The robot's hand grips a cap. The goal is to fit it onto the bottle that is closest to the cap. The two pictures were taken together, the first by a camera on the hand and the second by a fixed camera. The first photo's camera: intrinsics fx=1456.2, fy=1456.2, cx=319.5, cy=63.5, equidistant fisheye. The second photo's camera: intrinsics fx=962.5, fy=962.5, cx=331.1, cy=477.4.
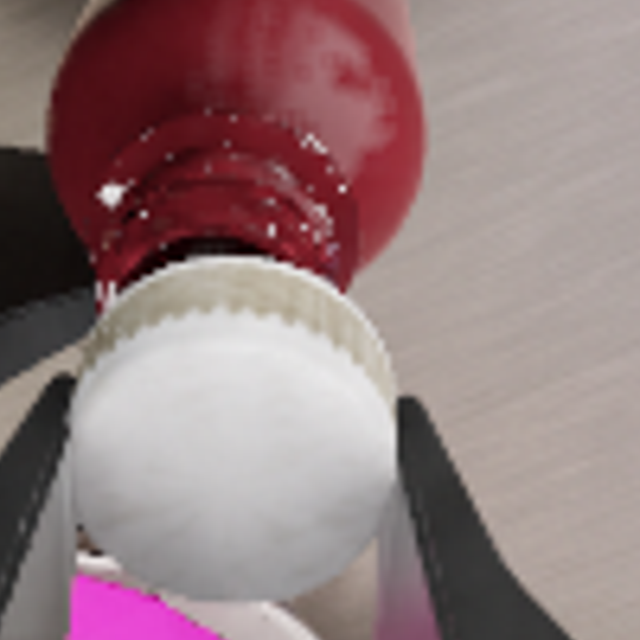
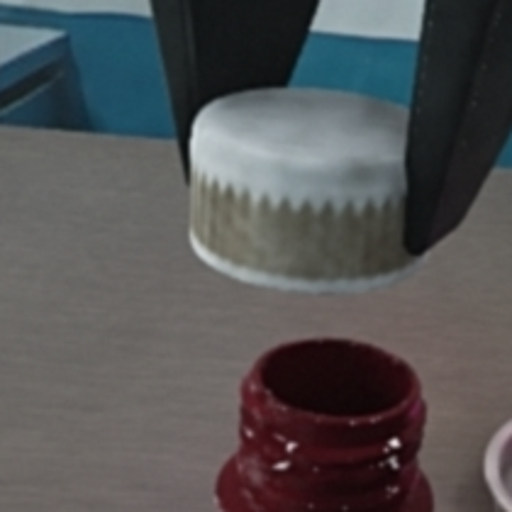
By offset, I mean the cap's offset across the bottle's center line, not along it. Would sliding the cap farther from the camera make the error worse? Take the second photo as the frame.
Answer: No
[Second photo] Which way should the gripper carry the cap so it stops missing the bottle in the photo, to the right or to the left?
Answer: It should carry it to the right.
